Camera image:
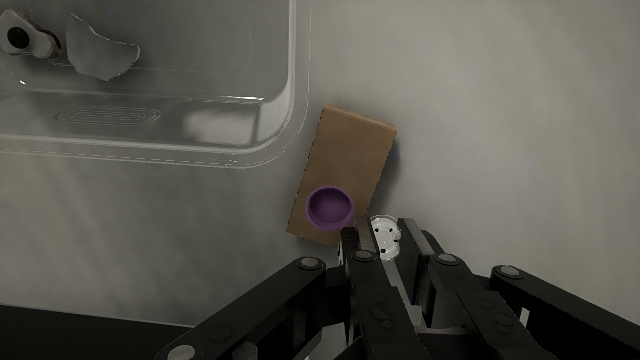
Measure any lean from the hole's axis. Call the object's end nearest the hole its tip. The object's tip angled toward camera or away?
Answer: away

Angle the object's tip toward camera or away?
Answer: toward

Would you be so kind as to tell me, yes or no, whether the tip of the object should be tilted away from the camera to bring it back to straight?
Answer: No

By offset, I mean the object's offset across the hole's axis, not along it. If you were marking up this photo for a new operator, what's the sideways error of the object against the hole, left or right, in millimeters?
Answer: Right, 25 mm

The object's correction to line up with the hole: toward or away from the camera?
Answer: Toward
